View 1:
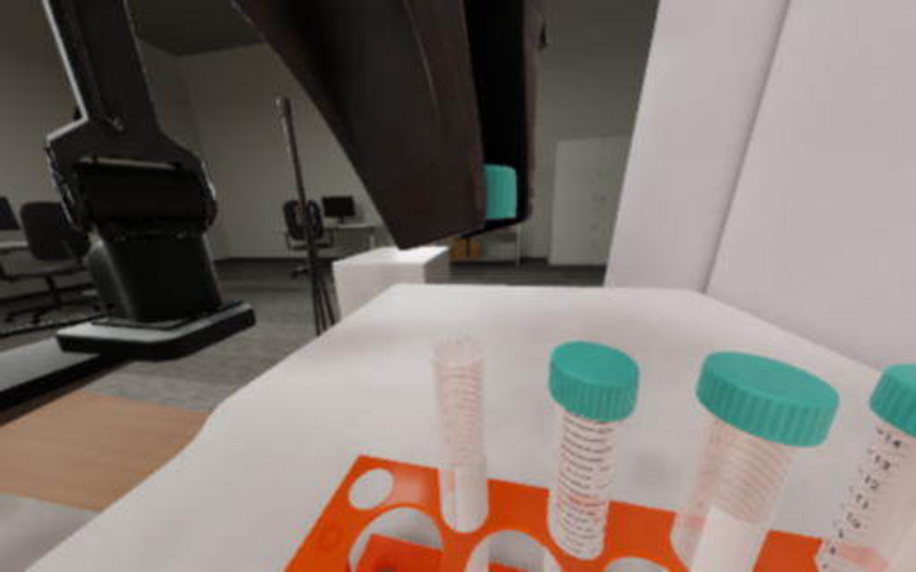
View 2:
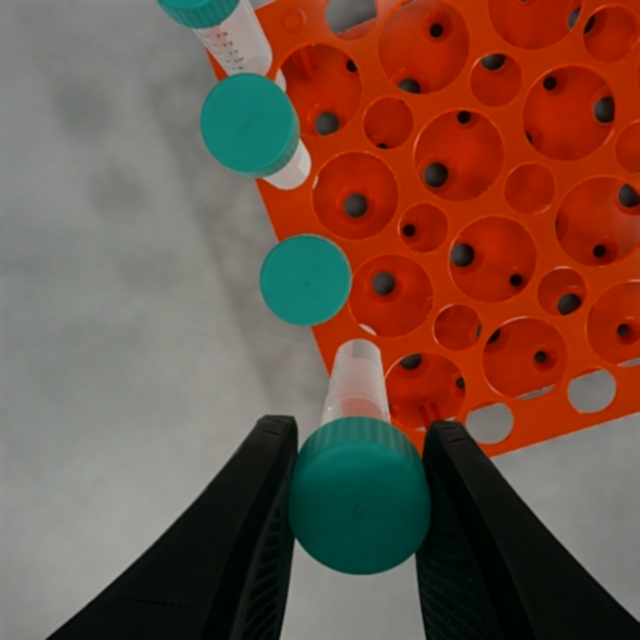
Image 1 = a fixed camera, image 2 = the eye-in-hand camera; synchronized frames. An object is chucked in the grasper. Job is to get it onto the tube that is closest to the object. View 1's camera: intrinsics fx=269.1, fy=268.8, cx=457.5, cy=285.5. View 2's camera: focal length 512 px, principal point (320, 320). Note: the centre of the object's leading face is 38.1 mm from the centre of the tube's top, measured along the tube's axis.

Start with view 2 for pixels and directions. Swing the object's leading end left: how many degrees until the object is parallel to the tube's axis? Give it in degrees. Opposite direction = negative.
0

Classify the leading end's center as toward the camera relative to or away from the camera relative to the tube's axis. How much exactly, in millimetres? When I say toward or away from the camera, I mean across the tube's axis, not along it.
toward, 6 mm

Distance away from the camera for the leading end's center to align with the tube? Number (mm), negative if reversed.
6

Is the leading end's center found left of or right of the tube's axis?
right

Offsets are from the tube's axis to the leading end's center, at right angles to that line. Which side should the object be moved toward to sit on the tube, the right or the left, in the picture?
left

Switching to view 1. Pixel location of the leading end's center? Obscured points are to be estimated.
(471, 218)

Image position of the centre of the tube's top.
(458, 350)

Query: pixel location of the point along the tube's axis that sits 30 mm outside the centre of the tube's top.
(454, 249)

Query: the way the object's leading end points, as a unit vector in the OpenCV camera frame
[0.03, 0.96, 0.27]

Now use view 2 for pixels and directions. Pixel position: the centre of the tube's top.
(355, 426)

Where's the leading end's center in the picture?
(358, 477)

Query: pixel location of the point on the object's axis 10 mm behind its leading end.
(358, 509)

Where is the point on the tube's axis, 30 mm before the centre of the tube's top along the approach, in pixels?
(354, 486)

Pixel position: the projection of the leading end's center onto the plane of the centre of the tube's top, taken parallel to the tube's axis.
(358, 403)

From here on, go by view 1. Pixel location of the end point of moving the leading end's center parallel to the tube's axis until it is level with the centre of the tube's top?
(473, 356)
